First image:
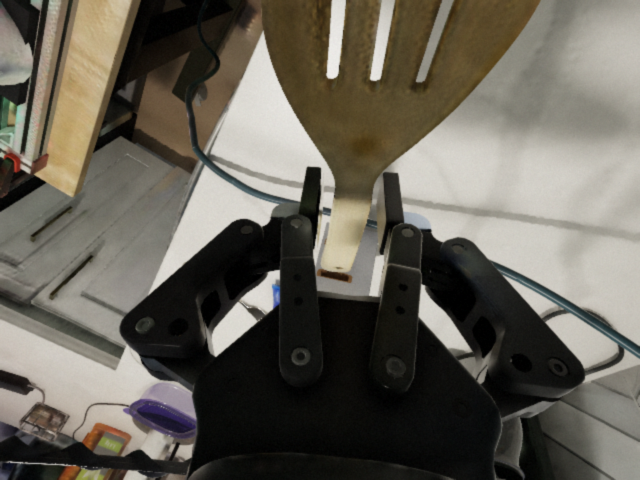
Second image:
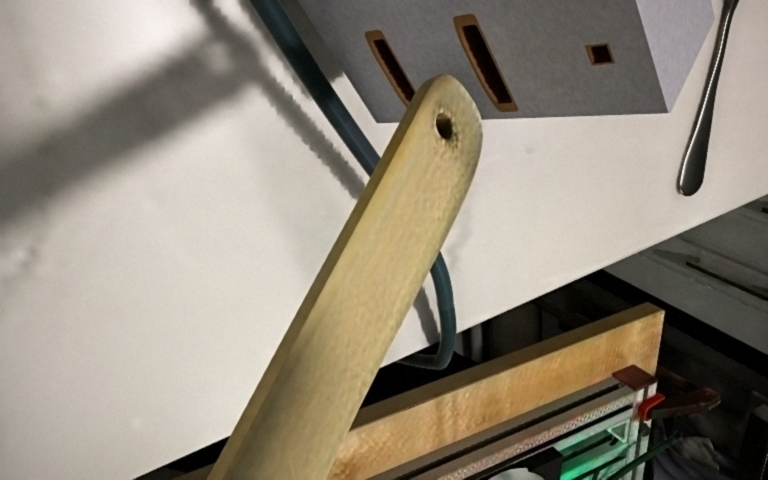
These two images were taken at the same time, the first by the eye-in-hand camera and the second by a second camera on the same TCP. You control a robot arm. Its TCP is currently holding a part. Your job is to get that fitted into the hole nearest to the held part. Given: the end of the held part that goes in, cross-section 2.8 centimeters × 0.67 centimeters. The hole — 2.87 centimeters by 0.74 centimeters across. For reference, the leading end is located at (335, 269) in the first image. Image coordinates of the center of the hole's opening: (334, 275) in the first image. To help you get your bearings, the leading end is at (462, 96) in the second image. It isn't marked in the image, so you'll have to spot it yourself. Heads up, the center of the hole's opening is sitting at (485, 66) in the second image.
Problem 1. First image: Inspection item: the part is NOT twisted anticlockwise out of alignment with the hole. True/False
False
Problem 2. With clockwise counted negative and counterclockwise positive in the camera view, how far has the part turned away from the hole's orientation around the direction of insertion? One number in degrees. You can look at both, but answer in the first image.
+7°
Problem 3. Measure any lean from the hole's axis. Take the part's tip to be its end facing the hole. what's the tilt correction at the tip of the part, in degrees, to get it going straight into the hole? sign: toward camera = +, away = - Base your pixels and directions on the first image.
+11°
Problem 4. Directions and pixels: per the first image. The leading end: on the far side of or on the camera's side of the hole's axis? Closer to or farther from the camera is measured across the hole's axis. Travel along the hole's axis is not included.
Far side
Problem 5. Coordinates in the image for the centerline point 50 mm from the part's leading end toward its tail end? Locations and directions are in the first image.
(338, 255)
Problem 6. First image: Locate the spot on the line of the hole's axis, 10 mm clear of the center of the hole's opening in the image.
(335, 271)
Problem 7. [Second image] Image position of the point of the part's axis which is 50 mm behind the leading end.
(400, 223)
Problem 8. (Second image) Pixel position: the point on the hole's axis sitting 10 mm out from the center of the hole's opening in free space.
(469, 88)
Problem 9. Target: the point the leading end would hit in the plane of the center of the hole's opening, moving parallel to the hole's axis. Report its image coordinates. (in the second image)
(483, 66)
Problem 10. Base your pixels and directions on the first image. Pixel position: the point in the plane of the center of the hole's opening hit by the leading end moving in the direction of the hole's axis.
(334, 274)
